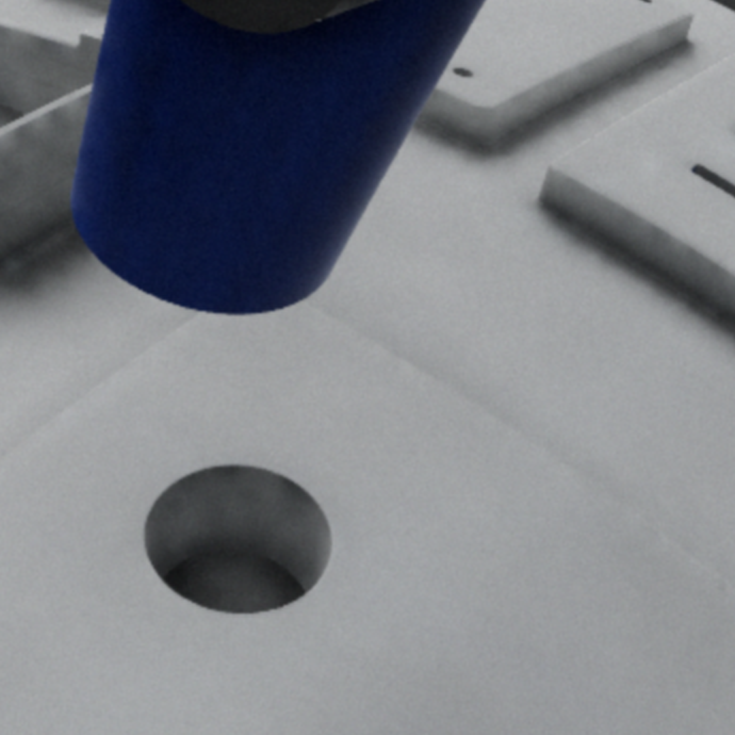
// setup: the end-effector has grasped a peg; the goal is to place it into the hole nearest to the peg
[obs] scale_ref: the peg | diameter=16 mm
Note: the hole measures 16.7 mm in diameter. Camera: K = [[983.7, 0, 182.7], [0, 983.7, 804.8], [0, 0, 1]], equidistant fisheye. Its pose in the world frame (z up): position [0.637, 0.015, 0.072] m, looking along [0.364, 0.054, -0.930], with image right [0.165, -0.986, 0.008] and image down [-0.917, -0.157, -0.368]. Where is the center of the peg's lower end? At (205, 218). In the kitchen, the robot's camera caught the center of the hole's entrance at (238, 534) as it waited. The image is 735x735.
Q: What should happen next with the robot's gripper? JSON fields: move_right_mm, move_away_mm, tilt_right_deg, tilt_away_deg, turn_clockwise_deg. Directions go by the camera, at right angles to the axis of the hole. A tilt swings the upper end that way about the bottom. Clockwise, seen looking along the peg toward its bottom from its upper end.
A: {"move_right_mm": 3.7, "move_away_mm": 4.1, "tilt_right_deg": -13, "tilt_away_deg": 10, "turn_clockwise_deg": 0}
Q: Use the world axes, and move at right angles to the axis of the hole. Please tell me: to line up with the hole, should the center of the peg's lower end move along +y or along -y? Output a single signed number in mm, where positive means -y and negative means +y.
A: +3.3
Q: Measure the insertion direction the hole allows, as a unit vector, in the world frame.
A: [0.00, 0.00, -1.00]
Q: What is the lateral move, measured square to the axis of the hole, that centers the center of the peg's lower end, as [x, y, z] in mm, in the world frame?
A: [4.5, -3.3, 0.0]
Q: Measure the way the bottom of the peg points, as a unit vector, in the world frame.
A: [0.14, 0.24, -0.96]
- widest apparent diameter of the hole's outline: 186 px
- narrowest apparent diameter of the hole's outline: 145 px
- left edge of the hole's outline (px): (144, 529)
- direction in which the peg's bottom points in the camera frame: [-0.22, 0.19, 0.96]
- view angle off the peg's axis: 47 deg
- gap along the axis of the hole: 36.9 mm
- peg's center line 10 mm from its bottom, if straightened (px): (210, 72)
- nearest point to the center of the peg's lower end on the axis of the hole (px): (269, 186)
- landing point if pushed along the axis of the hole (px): (194, 568)
